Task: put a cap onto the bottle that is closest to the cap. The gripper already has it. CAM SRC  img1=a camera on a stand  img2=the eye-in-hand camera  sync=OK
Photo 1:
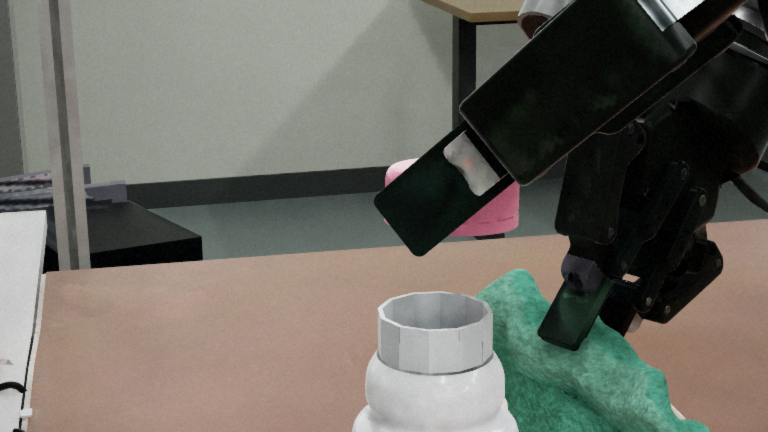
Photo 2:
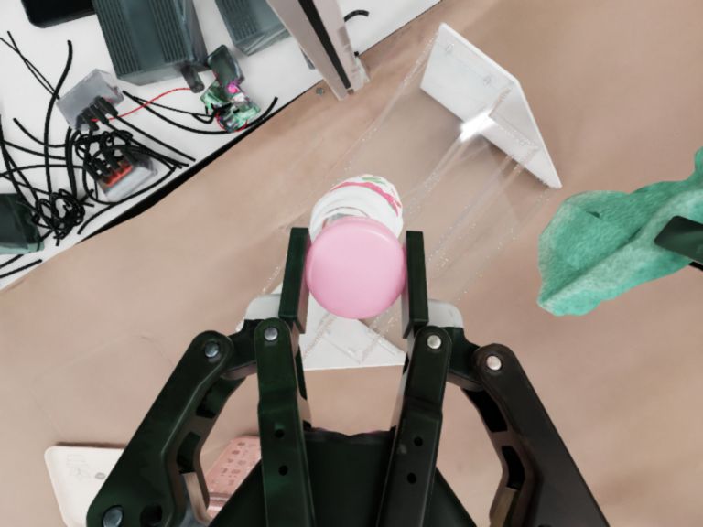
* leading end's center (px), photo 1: (450, 221)
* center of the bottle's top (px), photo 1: (434, 310)
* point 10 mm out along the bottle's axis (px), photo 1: (434, 278)
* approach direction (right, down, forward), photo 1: [0.01, 0.96, 0.28]
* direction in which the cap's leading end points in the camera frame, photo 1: [-0.02, 0.98, 0.21]
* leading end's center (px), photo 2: (356, 262)
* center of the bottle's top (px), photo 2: (342, 244)
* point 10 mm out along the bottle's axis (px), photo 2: (339, 249)
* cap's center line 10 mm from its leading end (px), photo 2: (355, 269)
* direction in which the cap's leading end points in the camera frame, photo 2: [0.03, -0.26, 0.97]
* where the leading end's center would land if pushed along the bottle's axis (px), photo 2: (361, 250)
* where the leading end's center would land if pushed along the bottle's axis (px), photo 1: (450, 300)

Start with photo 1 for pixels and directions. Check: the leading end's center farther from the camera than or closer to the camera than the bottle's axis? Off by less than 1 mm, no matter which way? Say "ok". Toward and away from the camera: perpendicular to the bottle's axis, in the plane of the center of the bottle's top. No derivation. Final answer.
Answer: farther

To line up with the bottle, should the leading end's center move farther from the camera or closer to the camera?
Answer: closer

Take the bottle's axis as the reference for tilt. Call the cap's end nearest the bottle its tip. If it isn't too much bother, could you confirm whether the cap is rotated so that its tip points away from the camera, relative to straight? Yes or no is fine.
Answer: No

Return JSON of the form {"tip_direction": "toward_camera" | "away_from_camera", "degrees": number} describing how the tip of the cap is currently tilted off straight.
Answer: {"tip_direction": "toward_camera", "degrees": 4}

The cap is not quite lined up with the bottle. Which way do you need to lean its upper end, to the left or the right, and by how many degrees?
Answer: To the left, 2°

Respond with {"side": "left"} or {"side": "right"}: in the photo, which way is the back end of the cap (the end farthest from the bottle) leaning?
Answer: {"side": "right"}

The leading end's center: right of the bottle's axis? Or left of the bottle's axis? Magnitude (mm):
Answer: 4.7 mm right

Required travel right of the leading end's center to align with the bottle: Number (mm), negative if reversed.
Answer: -4.7

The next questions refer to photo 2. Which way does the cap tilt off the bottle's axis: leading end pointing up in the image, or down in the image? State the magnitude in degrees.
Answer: 1° up
